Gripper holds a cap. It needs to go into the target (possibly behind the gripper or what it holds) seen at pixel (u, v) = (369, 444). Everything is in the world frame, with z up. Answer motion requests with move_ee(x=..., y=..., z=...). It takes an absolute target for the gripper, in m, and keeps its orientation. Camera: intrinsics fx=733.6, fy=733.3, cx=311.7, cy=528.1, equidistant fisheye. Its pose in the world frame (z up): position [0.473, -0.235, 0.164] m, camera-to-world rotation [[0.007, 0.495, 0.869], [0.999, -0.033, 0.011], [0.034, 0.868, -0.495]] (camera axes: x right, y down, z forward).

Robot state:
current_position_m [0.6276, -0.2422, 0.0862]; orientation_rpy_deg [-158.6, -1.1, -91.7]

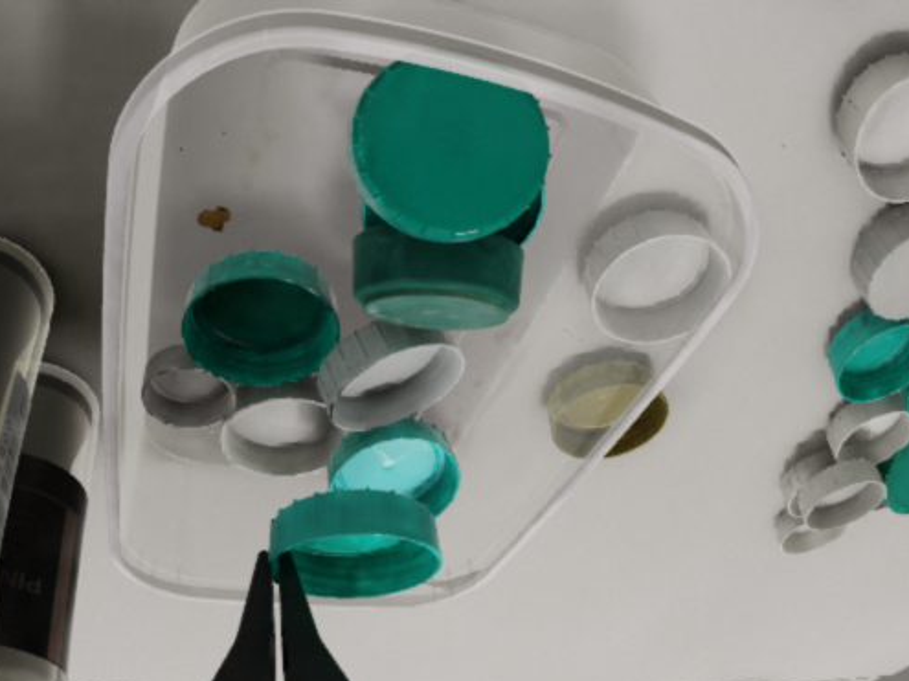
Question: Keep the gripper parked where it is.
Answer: move_ee(x=0.6276, y=-0.2422, z=0.0862)
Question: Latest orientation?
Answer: [-158.6, -1.1, -91.7]
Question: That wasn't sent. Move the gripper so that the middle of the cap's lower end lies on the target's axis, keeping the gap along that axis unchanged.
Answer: move_ee(x=0.6109, y=-0.2384, z=0.0862)
